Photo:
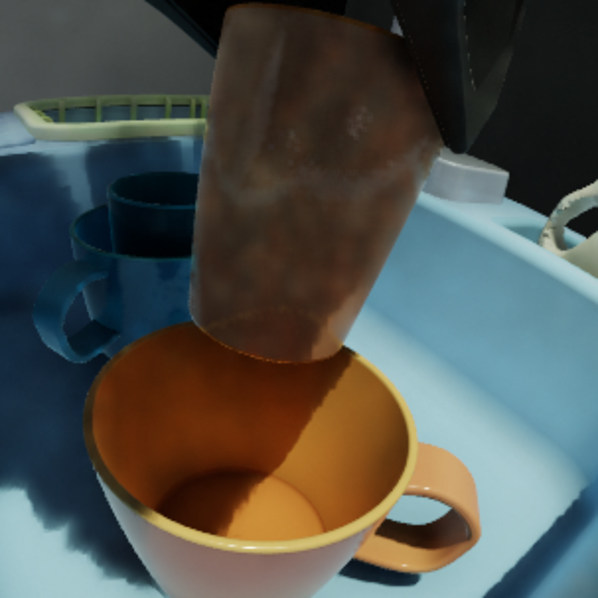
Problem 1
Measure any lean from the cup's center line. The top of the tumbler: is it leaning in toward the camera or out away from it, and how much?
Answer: Out away from the camera, 5 degrees
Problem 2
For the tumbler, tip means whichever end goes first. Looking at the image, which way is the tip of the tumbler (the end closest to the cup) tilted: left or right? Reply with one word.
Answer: left
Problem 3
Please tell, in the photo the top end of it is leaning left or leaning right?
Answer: right
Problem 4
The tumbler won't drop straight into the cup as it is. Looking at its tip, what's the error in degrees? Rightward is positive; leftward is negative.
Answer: -6°
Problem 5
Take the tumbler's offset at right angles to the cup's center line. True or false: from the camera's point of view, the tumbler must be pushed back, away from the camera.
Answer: False
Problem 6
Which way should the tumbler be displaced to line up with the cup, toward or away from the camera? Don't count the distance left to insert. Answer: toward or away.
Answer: toward
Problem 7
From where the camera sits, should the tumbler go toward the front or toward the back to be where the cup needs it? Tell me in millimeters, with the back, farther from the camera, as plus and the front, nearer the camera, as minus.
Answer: -16 mm
